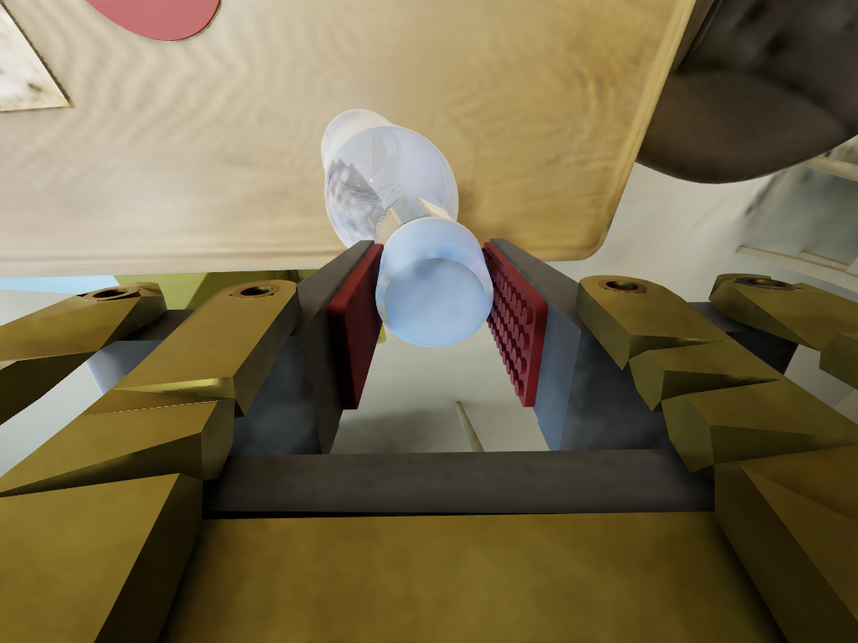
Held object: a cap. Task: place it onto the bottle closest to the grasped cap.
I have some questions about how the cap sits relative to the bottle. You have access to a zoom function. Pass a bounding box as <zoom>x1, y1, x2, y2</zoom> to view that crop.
<zoom>340, 180, 510, 350</zoom>
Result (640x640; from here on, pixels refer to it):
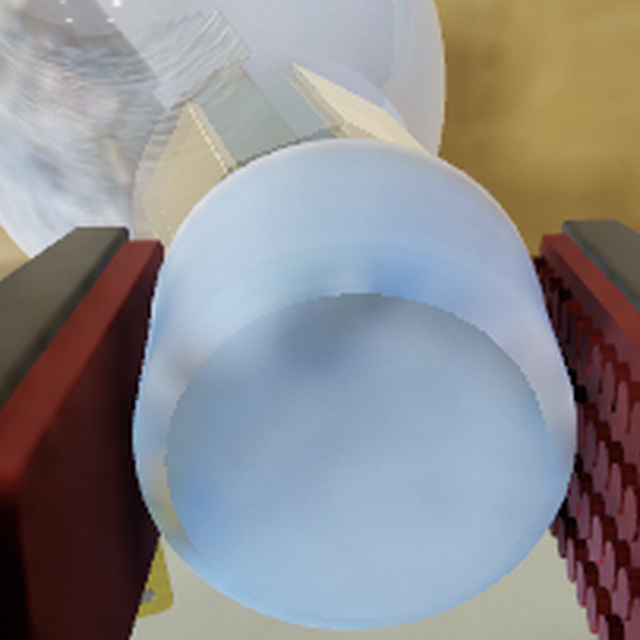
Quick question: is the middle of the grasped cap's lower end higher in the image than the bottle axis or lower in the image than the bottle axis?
lower
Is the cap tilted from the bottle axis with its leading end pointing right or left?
right
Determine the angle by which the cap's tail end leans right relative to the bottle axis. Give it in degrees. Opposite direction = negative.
-13
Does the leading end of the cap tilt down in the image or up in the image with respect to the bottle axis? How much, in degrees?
up, 1 degree
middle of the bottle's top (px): (328, 278)
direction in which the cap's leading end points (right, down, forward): [-0.02, -0.58, 0.81]
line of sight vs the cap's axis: 26 degrees
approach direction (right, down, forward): [-0.25, -0.55, 0.79]
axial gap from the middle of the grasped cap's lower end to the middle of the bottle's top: 5.4 mm
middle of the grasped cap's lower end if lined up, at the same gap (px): (345, 304)
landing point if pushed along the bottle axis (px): (329, 298)
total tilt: 13 degrees
